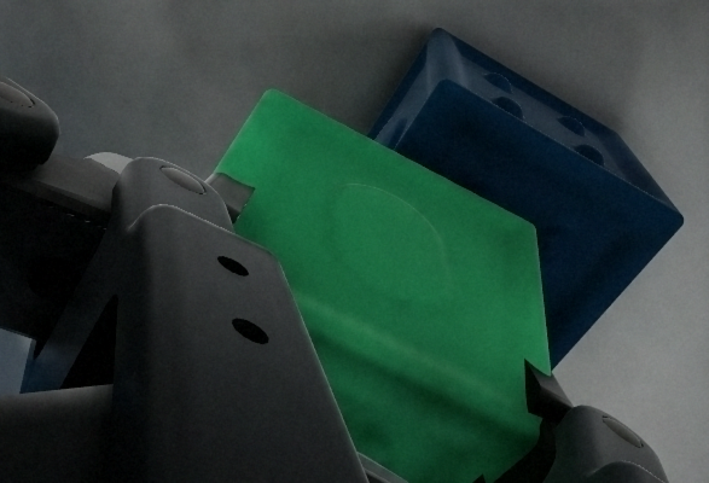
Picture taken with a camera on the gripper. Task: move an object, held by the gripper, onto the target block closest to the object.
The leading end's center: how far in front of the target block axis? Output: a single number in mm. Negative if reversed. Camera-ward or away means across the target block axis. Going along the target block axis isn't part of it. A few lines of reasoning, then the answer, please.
Leading end at (341, 260), target block at (482, 262)
Gap along the axis ≈ 3.7 mm
Pushed straight on, it lands at (342, 251)
Its miss has a component of 8.7 px toward the viewer
Scale that way ≈ 4.43 px/mm
Offset = 8.7 / 4.43 = 2.0 mm
Final answer: 2.0
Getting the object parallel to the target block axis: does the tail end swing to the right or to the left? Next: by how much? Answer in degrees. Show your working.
Leading end at (341, 260)
20 mm back along its center line: (323, 324)
If it were straight, that would be at (330, 313)
The difference has a component of 8.0 px to the left
At about 5.69 px/mm, that's 8.0 / 5.69 = 1.4 mm
Its tail end leans asin(1.4 / 20) = 4° that way, so its leading end points to the right
Final answer: Right, 4 degrees
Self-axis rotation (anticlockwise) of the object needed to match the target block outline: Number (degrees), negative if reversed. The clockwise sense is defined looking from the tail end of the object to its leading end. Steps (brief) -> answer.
Across its leading end, its midline runs from (216, 198) to (460, 320)
Matched to the target block, that would run from (218, 194) to (457, 323)
So it's rolled about 2° anticlockwise
Final answer: -2
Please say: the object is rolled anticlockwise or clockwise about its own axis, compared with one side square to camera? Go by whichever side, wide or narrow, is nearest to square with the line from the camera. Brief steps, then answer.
Across its leading end, its midline runs from (216, 198) to (460, 320)
Square to the camera, that would run from (209, 224) to (474, 297)
So it's rolled about 14° clockwise
Final answer: Clockwise
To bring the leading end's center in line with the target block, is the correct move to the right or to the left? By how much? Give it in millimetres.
Right, 27.9 mm
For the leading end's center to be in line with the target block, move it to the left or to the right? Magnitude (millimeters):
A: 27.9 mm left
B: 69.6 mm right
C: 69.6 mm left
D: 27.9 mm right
D
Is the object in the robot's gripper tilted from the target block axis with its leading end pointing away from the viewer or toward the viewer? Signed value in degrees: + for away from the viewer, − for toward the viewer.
-7
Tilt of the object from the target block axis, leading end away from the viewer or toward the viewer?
Toward
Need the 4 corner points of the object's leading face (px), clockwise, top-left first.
(269, 82), (539, 223), (396, 398), (173, 291)
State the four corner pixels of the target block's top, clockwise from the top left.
(440, 74), (690, 222), (517, 414), (298, 298)
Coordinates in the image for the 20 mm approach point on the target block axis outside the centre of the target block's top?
(492, 315)
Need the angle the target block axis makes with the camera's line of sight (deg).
28 degrees
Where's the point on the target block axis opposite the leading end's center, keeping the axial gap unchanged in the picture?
(484, 271)
